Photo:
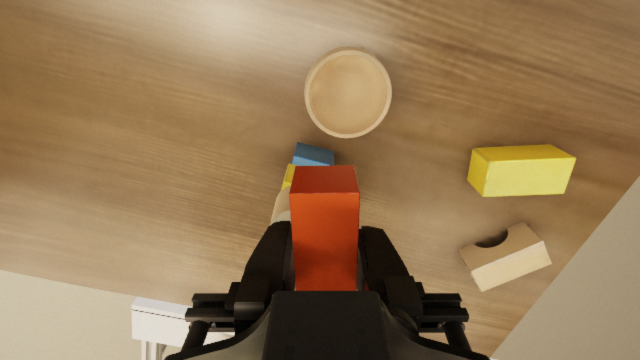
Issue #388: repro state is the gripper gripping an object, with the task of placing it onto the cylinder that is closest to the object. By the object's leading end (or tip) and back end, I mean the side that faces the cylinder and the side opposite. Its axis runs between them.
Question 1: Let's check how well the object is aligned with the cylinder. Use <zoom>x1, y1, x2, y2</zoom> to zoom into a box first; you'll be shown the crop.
<zoom>210, 120, 420, 330</zoom>
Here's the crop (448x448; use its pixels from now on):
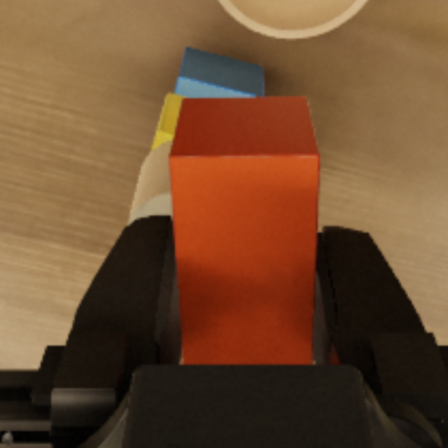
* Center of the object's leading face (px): [245, 208]
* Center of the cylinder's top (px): [182, 240]
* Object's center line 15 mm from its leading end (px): [246, 244]
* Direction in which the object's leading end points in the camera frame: [0.00, -0.42, 0.91]
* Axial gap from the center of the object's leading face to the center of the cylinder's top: 1.6 mm
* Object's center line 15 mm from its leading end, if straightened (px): [246, 245]
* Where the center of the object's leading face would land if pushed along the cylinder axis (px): [245, 205]
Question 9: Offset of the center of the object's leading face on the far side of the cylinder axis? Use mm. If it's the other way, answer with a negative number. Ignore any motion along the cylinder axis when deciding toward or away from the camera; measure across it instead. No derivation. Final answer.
-12.1
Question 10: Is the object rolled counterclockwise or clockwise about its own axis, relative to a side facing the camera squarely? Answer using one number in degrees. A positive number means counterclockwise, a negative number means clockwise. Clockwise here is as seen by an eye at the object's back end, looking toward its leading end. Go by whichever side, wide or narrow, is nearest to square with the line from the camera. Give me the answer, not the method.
-0.5
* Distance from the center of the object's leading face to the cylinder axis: 19.8 mm
